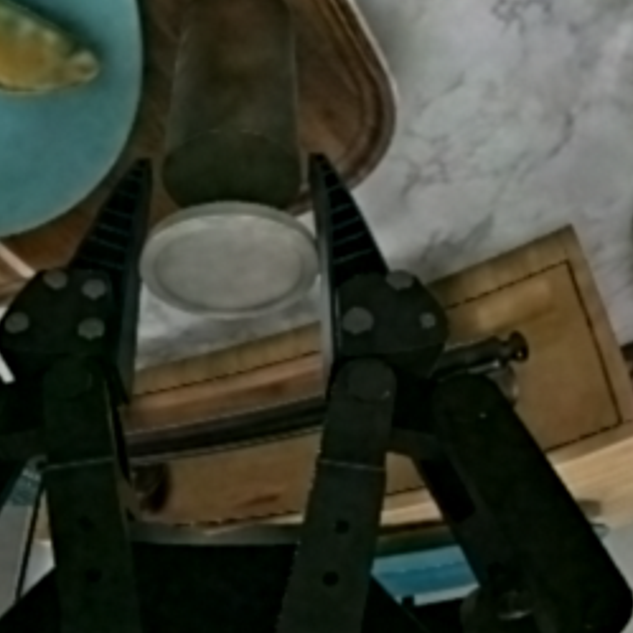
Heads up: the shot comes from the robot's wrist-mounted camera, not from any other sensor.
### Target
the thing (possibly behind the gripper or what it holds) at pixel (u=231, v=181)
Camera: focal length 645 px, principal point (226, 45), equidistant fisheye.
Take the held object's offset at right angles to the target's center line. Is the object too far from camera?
No

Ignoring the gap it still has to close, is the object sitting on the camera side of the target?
Yes

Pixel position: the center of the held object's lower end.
(229, 257)

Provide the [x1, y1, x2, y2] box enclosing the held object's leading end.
[141, 200, 318, 303]

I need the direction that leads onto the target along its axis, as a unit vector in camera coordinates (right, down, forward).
[0.03, -0.57, 0.82]

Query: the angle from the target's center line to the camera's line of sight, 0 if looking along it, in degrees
47 degrees

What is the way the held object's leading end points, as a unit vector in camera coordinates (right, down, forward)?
[0.01, -0.58, 0.82]

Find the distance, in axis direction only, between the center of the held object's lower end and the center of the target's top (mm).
29.2 mm

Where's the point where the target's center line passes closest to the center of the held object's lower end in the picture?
(227, 268)

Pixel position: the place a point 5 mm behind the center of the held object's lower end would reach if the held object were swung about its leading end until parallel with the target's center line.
(229, 274)

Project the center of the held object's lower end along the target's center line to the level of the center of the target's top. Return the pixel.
(233, 170)
